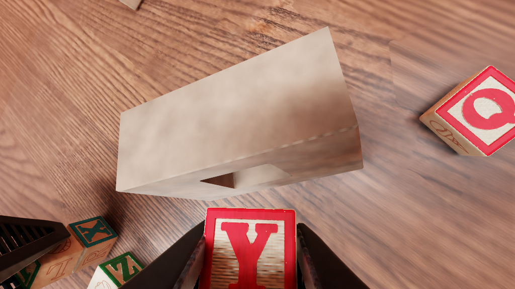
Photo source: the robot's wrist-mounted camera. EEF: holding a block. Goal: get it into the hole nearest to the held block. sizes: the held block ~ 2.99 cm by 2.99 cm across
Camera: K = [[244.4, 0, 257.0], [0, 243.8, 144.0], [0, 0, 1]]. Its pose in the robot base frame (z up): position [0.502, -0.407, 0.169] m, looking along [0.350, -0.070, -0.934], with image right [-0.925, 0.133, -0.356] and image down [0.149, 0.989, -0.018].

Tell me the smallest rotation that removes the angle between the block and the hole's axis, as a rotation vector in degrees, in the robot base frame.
[-3, -3, 9]
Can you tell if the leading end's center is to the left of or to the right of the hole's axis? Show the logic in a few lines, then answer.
Leading end at (255, 210), hole at (249, 178)
Gap along the axis ≈ 14.5 mm
Pushed straight in, it lands at (251, 173)
Its miss has a component of 2.4 px to the right
Scale that way ≈ 2.4 px/mm
Offset = 2.4 / 2.4 = 1.0 mm
So: Right
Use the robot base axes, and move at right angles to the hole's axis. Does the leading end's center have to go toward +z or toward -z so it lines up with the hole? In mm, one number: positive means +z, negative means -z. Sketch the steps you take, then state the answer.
Move to the right ≈ -1.0 mm, along [-0.92, 0.00, -0.39]
Move away from the viewer ≈ 8.3 mm, along [0.38, 0.28, -0.88]
z: -1.0 × -0.39 + 8.3 × -0.88 = -6.9 mm
So: -6.9
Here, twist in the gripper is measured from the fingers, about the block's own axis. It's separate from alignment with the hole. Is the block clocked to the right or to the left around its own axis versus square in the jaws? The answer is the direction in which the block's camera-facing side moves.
Left
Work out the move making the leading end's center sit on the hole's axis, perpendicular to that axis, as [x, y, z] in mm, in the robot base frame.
[4.1, 2.3, -7.0]
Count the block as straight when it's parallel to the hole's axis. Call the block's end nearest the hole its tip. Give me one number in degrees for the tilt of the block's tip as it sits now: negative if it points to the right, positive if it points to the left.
-10°
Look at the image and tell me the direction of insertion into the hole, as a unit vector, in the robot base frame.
[0.11, -0.96, -0.25]
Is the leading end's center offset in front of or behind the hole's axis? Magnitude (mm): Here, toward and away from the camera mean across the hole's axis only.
8.3 mm in front
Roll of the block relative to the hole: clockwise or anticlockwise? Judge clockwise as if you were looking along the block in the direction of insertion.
Clockwise
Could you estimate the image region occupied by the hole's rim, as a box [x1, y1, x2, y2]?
[198, 163, 293, 188]
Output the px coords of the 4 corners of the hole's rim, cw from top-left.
(198, 180), (269, 163), (293, 176), (235, 188)
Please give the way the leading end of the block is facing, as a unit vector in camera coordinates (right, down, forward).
[0.04, -0.94, 0.33]
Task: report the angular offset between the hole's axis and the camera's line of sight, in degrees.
78
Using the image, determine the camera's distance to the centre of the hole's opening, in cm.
10.7 cm
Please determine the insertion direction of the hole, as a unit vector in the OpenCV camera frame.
[-0.14, -0.93, 0.34]
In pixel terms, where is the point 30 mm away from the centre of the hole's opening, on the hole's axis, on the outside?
(258, 253)
